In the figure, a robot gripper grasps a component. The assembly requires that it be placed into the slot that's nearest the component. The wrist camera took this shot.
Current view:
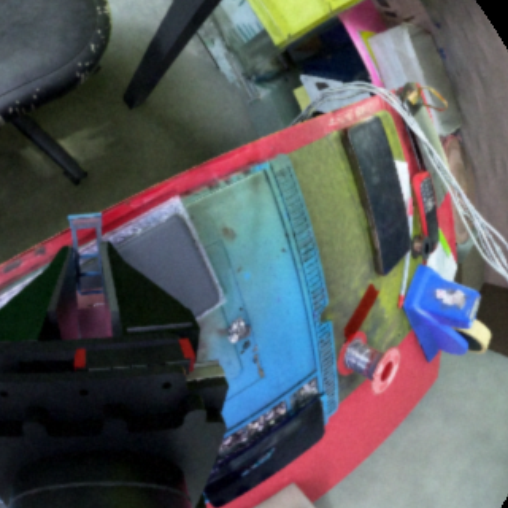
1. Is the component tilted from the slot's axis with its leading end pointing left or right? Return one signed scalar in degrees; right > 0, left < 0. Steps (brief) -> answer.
Leading end at (92, 294)
30 mm back along its center line: (86, 238)
If it were straight, that would be at (87, 237)
The difference has a component of 0.0 px right
At about 1.98 px/mm, that's 0.0 / 1.98 = 0.0 mm
Its back end leans asin(0.0 / 30) = 0° that way
Answer: 0

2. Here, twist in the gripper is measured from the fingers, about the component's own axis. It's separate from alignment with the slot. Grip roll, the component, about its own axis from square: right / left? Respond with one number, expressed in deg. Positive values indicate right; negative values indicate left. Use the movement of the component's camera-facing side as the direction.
-1

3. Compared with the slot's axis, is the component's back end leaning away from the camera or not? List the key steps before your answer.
If it were straight, the component would be seen about 76° from end-on
It's seen about 67° from end-on
Its back end leans 76 - 67 = 9° towards the camera, so its leading end points away from the camera
Answer: no

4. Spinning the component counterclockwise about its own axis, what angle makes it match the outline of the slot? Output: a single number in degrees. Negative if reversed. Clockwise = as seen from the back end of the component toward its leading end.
6

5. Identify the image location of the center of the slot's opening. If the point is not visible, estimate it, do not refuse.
(104, 303)

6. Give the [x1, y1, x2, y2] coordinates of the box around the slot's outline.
[89, 301, 119, 305]

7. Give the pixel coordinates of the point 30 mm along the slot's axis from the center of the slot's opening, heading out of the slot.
(99, 246)

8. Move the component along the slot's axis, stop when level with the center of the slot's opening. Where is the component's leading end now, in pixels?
(92, 303)
